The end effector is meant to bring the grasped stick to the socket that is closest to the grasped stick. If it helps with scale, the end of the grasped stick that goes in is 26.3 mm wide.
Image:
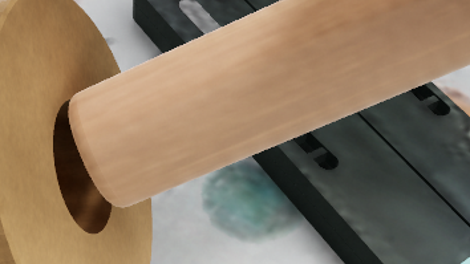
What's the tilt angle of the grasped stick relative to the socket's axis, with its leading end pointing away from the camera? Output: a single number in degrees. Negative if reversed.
-10.9
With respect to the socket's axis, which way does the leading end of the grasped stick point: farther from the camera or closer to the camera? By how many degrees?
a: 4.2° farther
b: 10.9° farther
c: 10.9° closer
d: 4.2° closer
c
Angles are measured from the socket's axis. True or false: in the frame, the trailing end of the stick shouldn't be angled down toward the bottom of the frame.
False
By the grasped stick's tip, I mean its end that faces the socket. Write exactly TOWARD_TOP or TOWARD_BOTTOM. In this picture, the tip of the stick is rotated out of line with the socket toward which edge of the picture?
TOWARD_BOTTOM
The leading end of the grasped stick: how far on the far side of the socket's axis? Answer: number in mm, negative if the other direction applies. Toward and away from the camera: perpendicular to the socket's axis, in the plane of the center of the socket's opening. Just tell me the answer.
-2.5
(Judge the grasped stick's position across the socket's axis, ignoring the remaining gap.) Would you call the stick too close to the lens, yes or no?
Yes
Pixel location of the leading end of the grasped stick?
[91, 154]
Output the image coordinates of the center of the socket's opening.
[84, 166]
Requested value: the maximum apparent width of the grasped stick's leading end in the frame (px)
120
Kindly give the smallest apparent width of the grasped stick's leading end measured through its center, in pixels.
25
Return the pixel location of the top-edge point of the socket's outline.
[72, 99]
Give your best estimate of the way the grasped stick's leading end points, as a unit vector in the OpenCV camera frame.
[-0.91, 0.38, 0.16]
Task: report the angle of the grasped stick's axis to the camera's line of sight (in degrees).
78.0
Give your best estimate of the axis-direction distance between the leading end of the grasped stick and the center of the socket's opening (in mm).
3.1
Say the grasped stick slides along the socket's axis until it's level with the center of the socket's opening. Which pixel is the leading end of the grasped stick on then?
[78, 157]
